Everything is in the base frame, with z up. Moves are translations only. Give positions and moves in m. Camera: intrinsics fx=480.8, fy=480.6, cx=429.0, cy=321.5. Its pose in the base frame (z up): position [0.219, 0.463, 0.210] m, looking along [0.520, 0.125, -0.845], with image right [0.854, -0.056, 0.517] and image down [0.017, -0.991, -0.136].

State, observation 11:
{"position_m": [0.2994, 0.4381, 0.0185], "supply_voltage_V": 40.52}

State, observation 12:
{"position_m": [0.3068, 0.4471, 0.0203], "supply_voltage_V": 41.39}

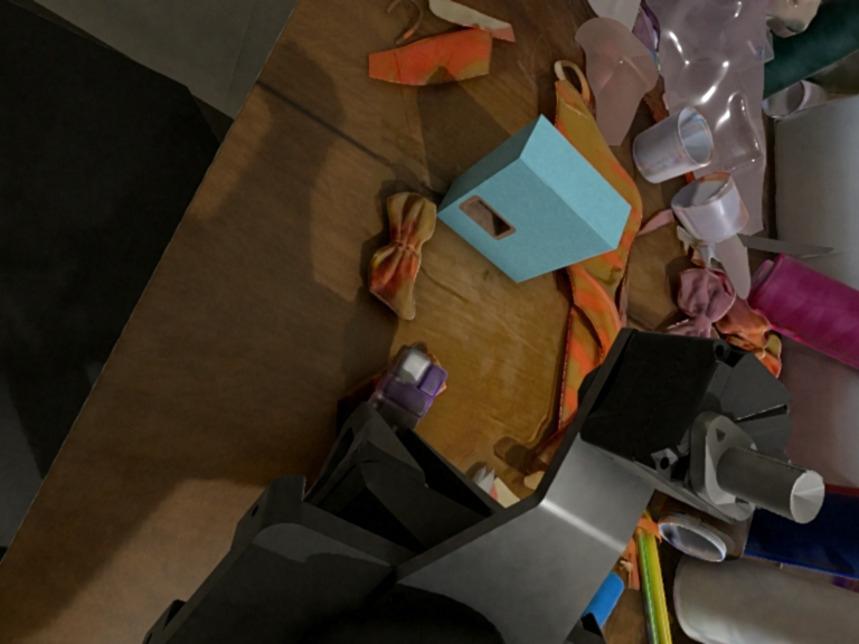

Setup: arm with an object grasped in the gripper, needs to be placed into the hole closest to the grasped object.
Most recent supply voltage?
41.39 V
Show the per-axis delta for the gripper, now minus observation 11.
[0.0074, 0.0090, 0.0018]
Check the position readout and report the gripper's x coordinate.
0.3068
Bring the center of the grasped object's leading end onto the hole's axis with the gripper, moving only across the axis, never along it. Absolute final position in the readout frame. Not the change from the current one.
[0.3061, 0.4475, 0.0128]
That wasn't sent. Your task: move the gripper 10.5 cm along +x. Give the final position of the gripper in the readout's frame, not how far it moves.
[0.4118, 0.4471, 0.0203]
